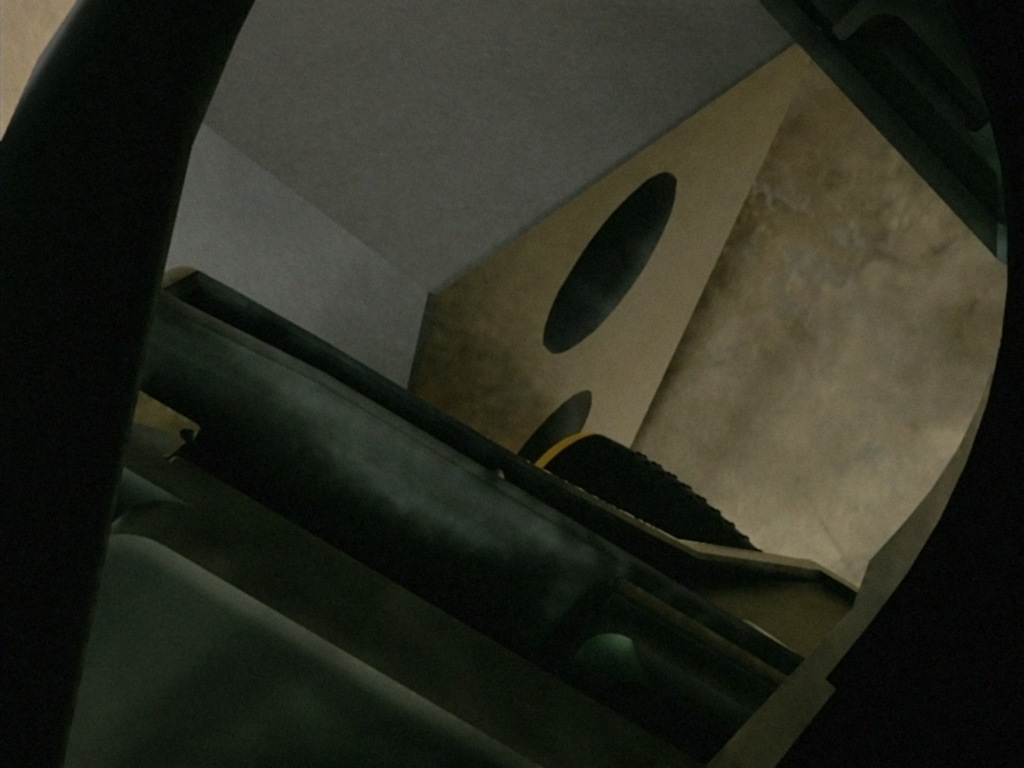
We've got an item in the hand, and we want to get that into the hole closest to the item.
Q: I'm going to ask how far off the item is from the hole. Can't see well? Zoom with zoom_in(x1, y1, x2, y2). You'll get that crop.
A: zoom_in(450, 310, 740, 600)
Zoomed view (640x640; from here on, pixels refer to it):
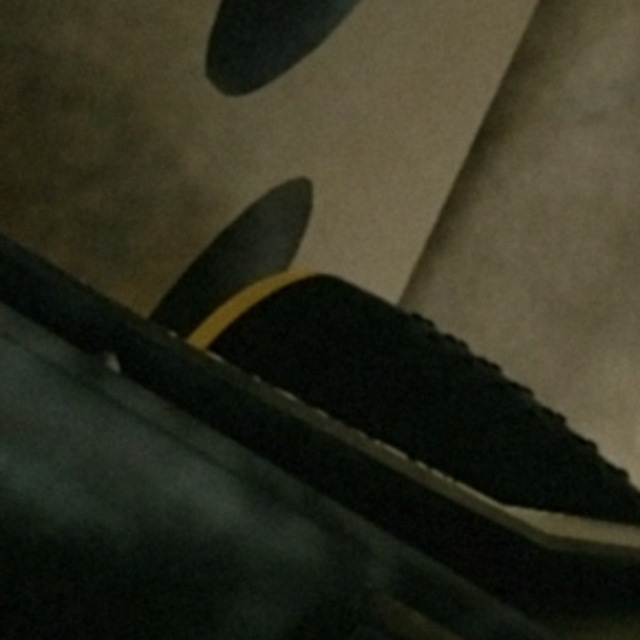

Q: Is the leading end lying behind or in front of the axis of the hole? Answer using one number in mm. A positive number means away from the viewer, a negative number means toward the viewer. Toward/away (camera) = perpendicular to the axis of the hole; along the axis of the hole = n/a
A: 0.2

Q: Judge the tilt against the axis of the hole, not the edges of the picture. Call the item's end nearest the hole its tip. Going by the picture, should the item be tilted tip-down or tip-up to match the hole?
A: tip-down

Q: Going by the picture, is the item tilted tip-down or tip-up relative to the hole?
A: tip-up

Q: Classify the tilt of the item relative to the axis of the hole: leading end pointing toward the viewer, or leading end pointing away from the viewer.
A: away
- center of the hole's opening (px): (195, 336)
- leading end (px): (219, 349)
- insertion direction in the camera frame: [-0.76, -0.58, 0.29]
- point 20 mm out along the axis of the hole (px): (393, 490)
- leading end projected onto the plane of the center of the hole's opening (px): (198, 333)
